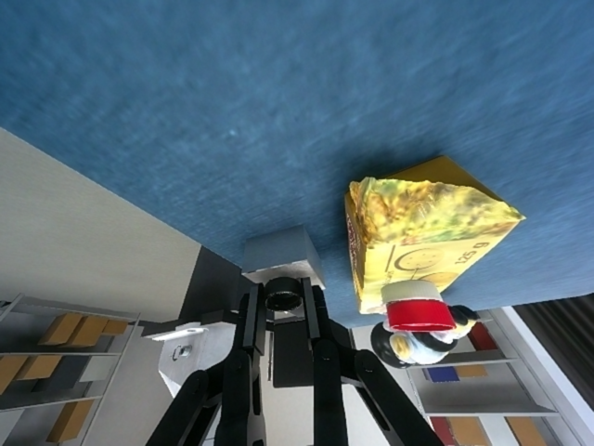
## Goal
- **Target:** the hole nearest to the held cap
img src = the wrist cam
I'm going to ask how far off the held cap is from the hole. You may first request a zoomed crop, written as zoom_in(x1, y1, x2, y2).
zoom_in(230, 230, 330, 330)
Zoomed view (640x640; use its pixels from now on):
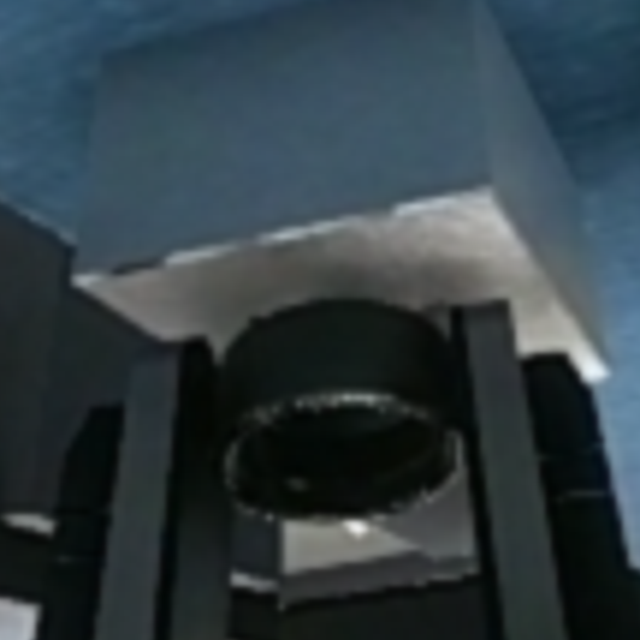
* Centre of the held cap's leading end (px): (337, 361)
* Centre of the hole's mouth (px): (354, 336)
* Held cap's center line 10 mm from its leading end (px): (339, 447)
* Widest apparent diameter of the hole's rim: 231 px
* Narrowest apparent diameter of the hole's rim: 85 px
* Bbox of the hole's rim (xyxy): [238, 290, 469, 376]
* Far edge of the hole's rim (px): (354, 375)
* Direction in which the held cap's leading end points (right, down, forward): [-0.08, -0.63, 0.77]
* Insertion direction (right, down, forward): [-0.07, -0.78, 0.63]
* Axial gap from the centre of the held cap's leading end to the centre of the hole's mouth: 6 mm
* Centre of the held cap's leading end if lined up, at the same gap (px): (355, 385)
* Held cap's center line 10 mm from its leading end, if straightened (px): (339, 454)
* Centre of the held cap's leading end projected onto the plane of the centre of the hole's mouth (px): (336, 310)

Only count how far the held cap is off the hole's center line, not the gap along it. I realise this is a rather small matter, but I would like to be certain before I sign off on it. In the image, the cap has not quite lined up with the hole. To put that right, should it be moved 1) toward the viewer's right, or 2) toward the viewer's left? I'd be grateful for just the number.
1

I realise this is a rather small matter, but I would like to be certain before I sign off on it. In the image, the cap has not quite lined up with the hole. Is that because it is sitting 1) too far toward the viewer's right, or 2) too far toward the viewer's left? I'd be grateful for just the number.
2

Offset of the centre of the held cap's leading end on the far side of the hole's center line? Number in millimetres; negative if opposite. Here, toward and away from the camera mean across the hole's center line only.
-9

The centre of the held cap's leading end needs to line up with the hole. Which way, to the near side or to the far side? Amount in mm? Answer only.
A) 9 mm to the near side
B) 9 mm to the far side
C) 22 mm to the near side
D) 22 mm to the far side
B

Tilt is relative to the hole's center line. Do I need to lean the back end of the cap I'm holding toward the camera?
No.

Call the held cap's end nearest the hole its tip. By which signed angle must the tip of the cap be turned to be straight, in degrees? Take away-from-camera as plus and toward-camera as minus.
-12°

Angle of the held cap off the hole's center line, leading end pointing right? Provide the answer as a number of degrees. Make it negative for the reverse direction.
0
